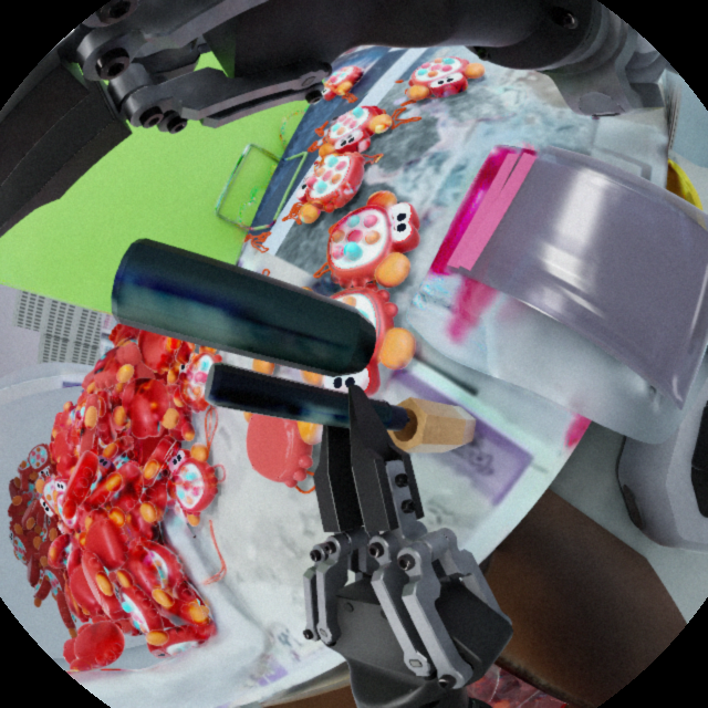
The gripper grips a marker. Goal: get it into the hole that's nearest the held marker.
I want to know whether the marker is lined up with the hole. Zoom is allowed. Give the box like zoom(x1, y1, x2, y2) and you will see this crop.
zoom(300, 340, 450, 490)
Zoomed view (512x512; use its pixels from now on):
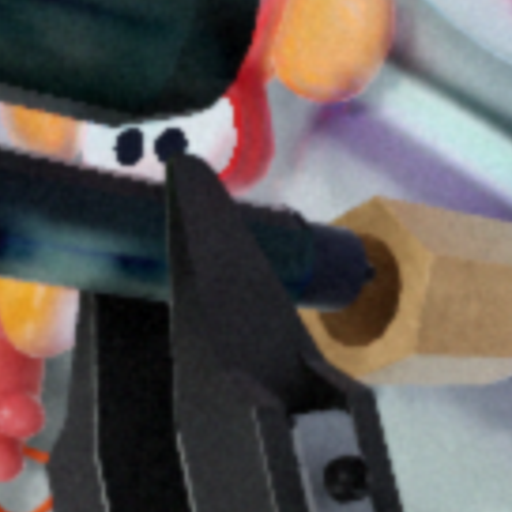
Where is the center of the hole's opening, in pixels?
(356,290)
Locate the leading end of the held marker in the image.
(372,274)
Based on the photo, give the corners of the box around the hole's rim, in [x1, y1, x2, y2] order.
[316, 233, 401, 347]
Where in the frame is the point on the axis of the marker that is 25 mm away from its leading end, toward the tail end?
(255,256)
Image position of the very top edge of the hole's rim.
(364,232)
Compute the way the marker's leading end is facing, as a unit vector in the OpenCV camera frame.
[0.77, 0.25, 0.59]
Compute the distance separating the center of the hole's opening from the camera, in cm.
16.3 cm
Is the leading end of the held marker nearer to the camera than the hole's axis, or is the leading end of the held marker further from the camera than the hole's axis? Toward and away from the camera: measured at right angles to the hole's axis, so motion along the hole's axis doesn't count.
Nearer
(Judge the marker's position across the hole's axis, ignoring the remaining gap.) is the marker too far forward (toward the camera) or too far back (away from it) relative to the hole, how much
too far forward, 5 mm
